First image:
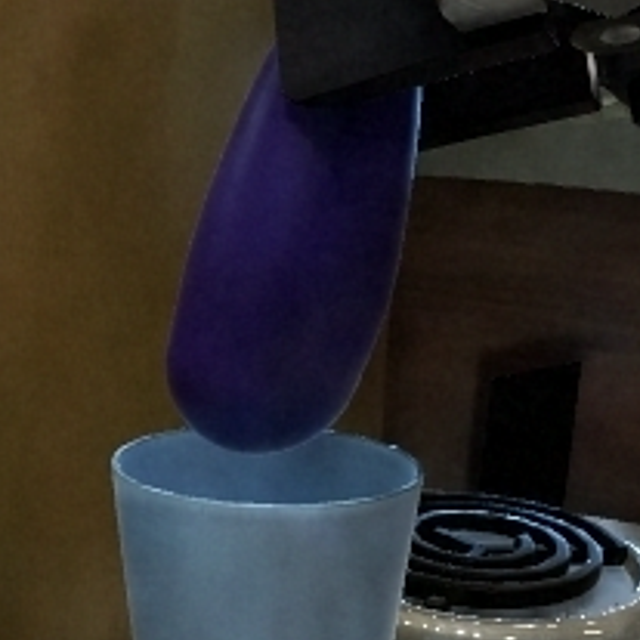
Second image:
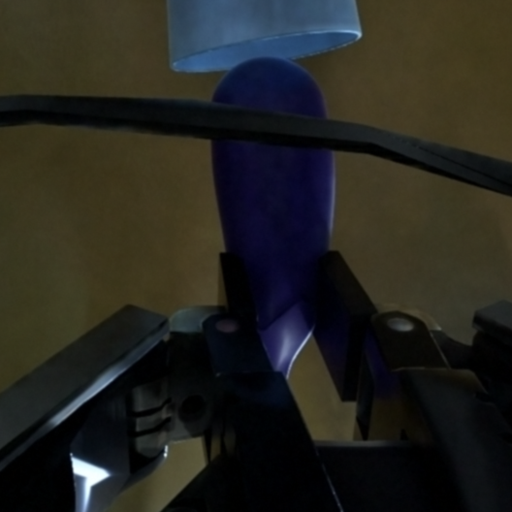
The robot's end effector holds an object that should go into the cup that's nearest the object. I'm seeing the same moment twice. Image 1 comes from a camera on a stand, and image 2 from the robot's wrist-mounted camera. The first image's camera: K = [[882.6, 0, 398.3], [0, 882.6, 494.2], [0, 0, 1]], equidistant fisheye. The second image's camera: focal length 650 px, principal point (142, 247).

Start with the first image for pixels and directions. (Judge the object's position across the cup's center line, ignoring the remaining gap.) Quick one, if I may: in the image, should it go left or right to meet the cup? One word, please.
right
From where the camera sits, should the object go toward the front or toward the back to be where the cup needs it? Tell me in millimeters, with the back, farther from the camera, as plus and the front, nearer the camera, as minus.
-3 mm
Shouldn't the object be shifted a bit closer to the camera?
Yes
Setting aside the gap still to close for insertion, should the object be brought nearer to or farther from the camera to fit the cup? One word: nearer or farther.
nearer
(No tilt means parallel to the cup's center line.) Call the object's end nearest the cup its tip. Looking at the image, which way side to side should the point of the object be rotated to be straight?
Right
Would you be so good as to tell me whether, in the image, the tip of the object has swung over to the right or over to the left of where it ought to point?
It has swung 11.2° over to the left.
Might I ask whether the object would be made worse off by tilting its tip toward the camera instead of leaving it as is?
No
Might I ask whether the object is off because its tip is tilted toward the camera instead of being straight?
No
